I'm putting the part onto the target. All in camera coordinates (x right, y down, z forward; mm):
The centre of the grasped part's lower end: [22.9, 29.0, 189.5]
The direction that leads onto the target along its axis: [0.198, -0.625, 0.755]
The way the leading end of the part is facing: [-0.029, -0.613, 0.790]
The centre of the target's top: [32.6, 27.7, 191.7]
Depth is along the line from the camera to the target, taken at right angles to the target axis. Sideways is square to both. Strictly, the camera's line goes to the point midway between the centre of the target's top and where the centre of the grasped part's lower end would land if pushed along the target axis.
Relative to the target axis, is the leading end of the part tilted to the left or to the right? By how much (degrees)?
13 degrees left
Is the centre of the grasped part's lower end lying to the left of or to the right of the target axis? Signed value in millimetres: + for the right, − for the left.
-8.9
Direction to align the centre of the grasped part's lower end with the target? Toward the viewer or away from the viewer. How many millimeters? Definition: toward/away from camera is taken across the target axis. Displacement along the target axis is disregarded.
0.5 mm away
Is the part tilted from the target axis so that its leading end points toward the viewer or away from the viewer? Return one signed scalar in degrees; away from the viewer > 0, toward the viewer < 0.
2
